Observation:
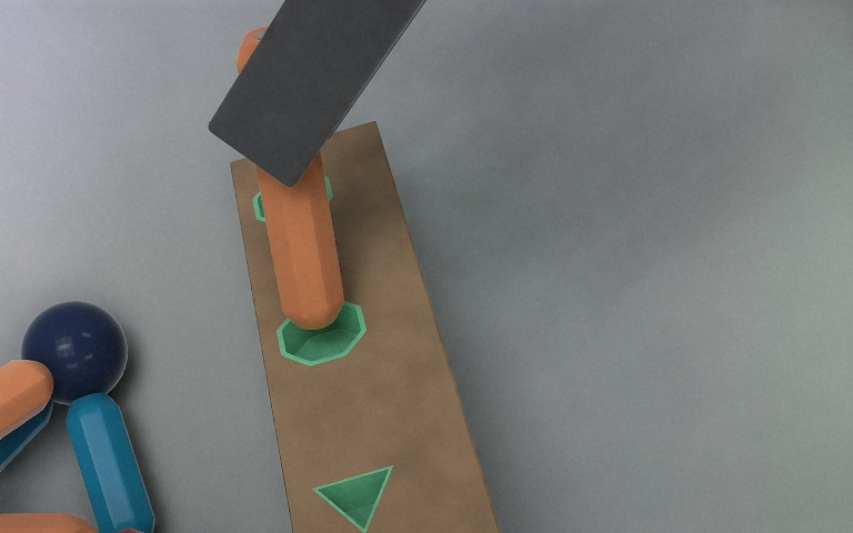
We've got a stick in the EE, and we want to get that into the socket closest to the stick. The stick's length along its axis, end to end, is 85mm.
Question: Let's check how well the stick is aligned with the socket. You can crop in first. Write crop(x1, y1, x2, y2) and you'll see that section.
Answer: crop(180, 160, 470, 450)
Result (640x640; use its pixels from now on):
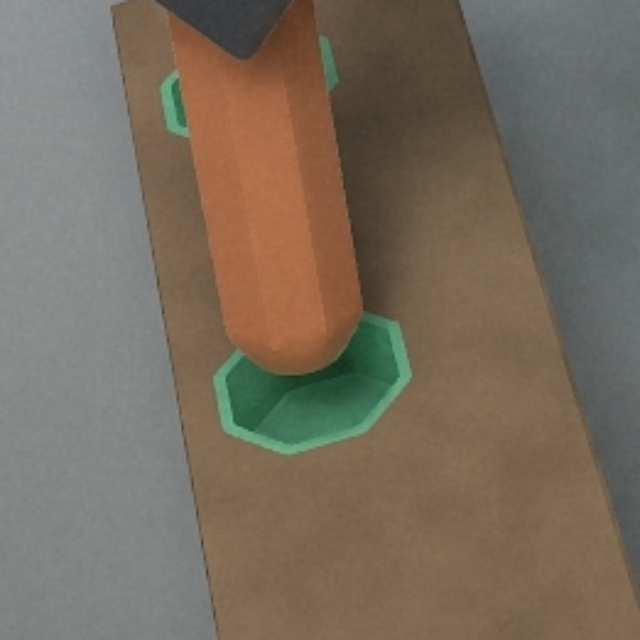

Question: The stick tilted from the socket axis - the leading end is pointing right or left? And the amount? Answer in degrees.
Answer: left, 8 degrees

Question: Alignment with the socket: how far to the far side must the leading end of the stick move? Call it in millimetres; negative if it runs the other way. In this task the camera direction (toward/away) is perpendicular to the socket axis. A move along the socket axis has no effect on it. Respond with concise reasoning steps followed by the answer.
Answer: Leading end at (300,353), socket at (311,376)
Gap along the axis ≈ 1.6 mm
Pushed straight in, it lands at (303,361)
Its miss has a component of 16.9 px to the far side
Scale that way ≈ 5.45 px/mm
Offset = 16.9 / 5.45 = 3.1 mm
Final answer: -3.1

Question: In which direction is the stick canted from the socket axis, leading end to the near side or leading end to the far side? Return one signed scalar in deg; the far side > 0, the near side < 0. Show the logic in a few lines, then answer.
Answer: If it were straight, the stick would be seen about 47° from end-on
It's seen about 59° from end-on
Its tail end leans 59 - 47 = 12° to the far side, so its leading end points to the near side
Final answer: -12
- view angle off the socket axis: 47 degrees
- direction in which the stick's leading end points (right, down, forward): [0.11, 0.86, 0.50]
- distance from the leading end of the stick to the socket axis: 3.1 mm
